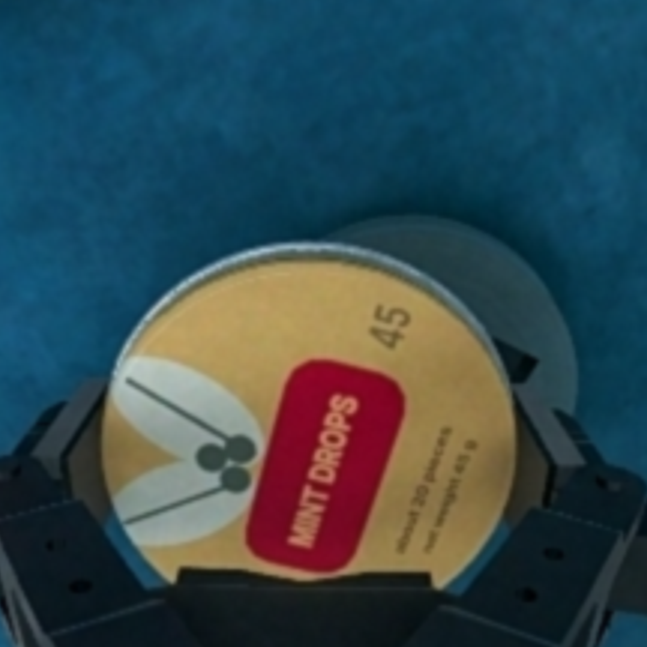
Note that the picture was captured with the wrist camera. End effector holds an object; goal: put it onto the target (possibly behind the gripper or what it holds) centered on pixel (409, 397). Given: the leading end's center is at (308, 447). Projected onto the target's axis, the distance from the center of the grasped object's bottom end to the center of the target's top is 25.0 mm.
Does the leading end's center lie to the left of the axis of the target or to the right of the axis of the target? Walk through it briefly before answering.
Leading end at (308, 447), target at (409, 397)
Gap along the axis ≈ 25.0 mm
Pushed straight on, it lands at (319, 384)
Its miss has a component of 91.5 px to the left
Scale that way ≈ 4.65 px/mm
Offset = 91.5 / 4.65 = 19.7 mm
Answer: left
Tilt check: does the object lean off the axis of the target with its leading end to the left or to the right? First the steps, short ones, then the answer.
Leading end at (308, 447)
10 mm back along its center line: (308, 473)
If it were straight, that would be at (303, 478)
The difference has a component of 4.2 px to the right
At about 5.7 px/mm, that's 4.2 / 5.7 = 0.7 mm
Its tail end leans asin(0.7 / 10) = 4° that way, so its leading end points to the left
Answer: left
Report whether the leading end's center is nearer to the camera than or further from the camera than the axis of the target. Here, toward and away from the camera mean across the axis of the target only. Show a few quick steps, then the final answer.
Leading end at (308, 447), target at (409, 397)
Gap along the axis ≈ 25.0 mm
Pushed straight on, it lands at (319, 384)
Its miss has a component of 8.0 px nearer to the camera
Scale that way ≈ 4.09 px/mm
Offset = 8.0 / 4.09 = 2.0 mm
Answer: nearer
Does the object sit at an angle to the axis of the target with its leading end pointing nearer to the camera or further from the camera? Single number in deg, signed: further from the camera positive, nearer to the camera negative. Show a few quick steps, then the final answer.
If it were straight, the object would be seen about 33° from end-on
It's seen about 27° from end-on
Its tail end leans 33 - 27 = 6° nearer to the camera, so its leading end points further from the camera
Answer: 6
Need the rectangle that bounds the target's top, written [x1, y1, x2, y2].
[239, 232, 578, 530]
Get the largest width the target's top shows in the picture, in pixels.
339 px
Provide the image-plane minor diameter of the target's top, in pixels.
298 px
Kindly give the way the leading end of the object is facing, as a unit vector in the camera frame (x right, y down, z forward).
[0.03, -0.36, 0.93]
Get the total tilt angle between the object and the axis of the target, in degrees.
8°
